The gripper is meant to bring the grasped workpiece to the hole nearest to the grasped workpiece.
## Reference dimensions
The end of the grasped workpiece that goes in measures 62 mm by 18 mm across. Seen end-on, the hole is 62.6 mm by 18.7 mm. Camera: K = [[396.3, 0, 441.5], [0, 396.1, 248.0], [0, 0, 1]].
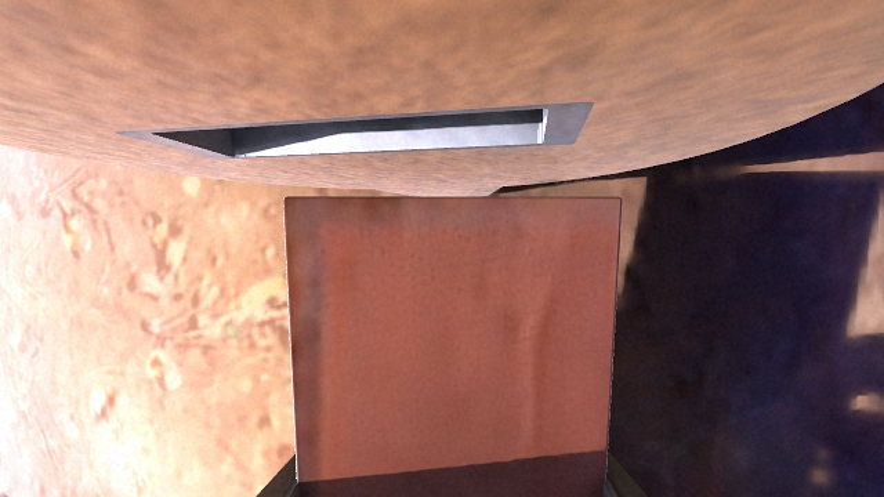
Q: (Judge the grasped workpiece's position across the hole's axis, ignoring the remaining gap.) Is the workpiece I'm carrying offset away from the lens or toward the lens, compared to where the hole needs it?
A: It's offset away from the lens.

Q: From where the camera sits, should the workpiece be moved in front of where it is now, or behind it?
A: in front

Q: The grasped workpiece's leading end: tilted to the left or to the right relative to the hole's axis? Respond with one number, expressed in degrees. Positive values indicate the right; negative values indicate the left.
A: -1

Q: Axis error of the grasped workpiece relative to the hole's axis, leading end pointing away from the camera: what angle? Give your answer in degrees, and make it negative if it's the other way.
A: -6

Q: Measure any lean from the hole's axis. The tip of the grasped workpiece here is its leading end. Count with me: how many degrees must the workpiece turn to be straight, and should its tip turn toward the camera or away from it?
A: 6 degrees, away from the camera.

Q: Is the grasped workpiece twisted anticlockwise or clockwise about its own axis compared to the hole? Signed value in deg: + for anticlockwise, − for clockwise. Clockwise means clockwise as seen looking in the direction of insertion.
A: -12

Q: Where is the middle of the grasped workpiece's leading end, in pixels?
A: (451, 196)

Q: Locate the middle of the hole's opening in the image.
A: (353, 138)

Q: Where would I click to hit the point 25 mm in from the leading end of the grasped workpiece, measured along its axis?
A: (451, 315)

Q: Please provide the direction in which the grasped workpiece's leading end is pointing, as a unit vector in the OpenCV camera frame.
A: [0.00, -0.99, -0.13]

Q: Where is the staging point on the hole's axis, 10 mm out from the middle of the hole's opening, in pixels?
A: (353, 197)

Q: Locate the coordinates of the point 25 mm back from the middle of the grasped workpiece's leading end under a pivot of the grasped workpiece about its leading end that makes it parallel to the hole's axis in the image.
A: (450, 319)
